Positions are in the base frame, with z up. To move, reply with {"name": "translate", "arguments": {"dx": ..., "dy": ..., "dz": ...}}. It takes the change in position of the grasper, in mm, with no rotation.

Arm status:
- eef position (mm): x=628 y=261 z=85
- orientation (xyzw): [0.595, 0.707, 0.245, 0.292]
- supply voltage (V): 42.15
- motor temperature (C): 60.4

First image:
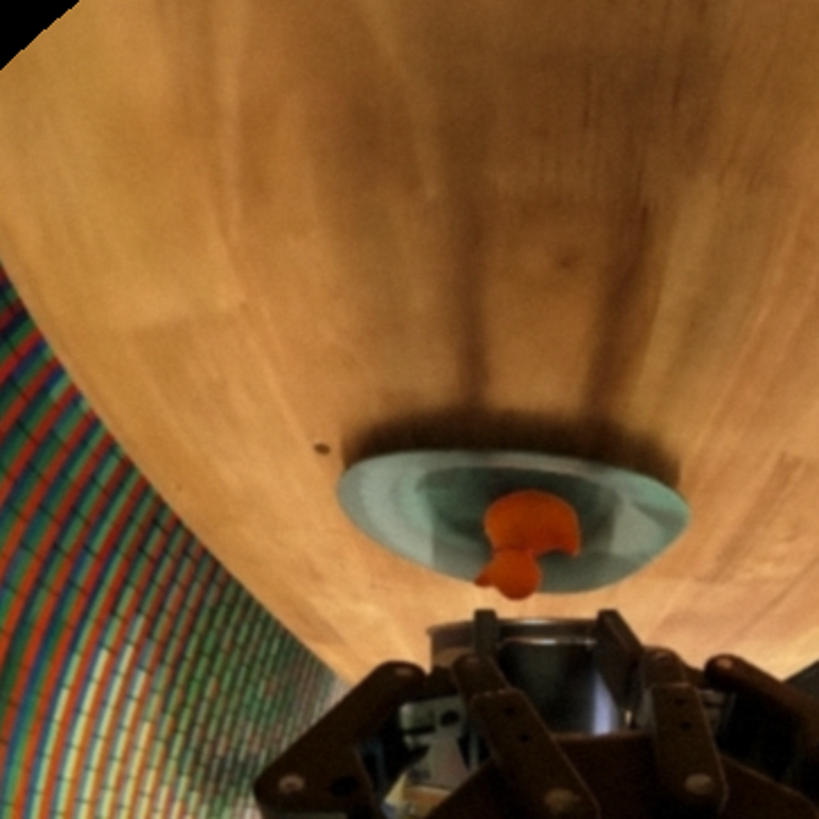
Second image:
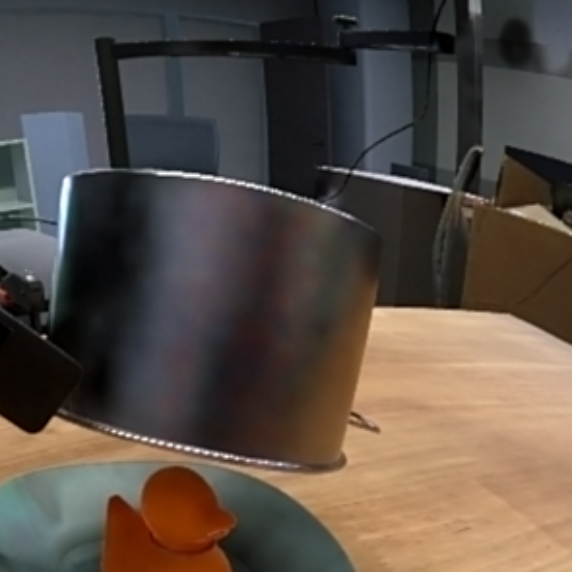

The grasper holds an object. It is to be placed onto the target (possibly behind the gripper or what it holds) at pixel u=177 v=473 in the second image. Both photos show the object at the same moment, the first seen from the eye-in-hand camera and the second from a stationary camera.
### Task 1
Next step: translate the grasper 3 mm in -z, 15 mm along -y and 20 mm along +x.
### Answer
{"name": "translate", "arguments": {"dx": 20, "dy": -15, "dz": -3}}
